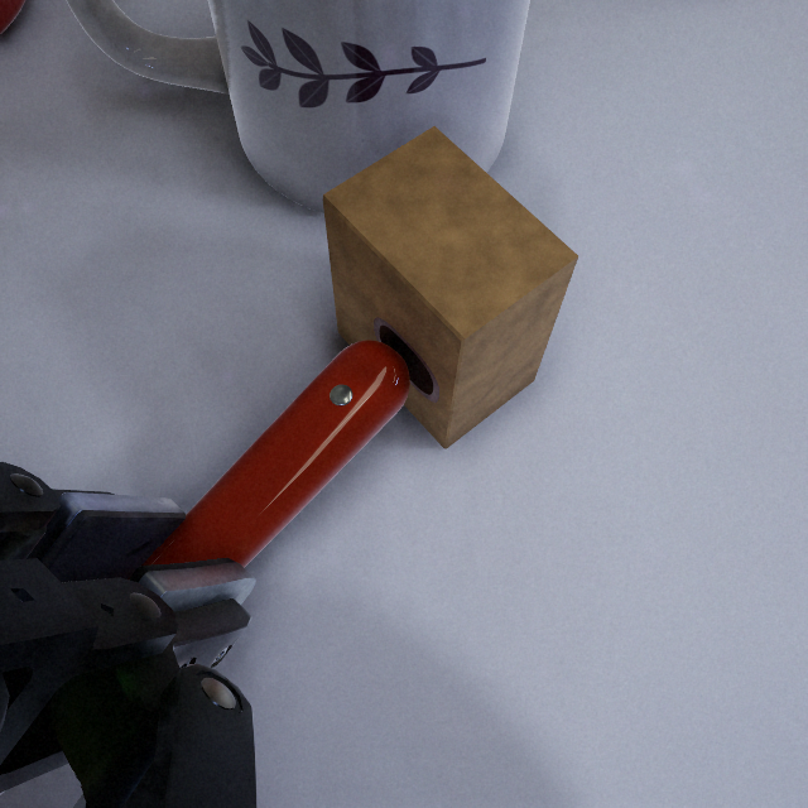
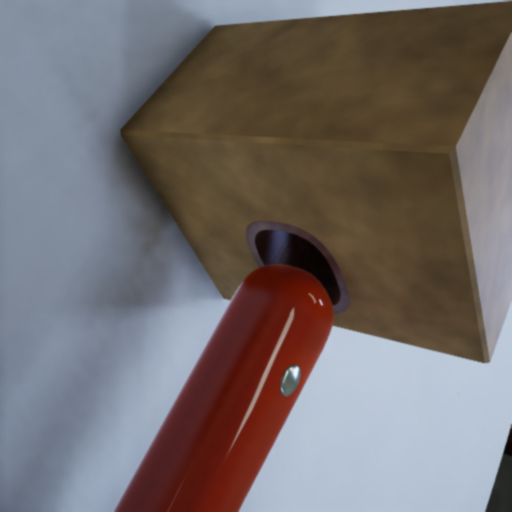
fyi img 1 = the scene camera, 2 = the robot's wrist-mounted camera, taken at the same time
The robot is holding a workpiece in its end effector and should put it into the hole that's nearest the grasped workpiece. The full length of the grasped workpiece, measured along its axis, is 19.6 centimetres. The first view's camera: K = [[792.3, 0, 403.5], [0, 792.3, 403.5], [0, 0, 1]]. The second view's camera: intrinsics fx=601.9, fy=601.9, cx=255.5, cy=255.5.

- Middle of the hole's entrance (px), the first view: [405, 360]
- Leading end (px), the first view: [396, 353]
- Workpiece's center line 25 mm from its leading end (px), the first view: [318, 434]
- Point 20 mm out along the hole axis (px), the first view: [334, 411]
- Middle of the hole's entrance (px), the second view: [297, 269]
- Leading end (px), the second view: [305, 274]
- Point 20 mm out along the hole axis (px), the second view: [238, 369]
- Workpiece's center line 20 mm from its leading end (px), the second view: [245, 384]
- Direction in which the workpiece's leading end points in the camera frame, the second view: [0.48, -0.82, 0.32]
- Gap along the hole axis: 2 mm
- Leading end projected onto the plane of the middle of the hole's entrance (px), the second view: [310, 267]
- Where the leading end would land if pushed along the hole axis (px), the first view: [401, 349]
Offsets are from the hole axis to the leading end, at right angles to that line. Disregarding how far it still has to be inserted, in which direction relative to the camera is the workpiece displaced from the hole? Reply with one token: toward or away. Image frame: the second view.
toward
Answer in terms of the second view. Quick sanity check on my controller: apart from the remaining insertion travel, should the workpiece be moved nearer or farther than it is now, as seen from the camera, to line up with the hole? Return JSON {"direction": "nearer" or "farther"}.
{"direction": "farther"}
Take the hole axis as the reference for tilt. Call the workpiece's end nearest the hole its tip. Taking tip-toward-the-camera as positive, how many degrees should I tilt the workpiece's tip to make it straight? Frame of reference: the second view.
-10.1 degrees
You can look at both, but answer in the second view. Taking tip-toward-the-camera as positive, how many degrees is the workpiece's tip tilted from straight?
10.1 degrees
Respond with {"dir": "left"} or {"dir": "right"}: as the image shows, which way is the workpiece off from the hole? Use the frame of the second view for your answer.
{"dir": "right"}
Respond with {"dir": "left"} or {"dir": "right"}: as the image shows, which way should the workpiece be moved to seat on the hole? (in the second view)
{"dir": "left"}
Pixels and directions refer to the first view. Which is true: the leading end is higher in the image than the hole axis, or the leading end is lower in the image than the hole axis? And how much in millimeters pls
2 mm higher
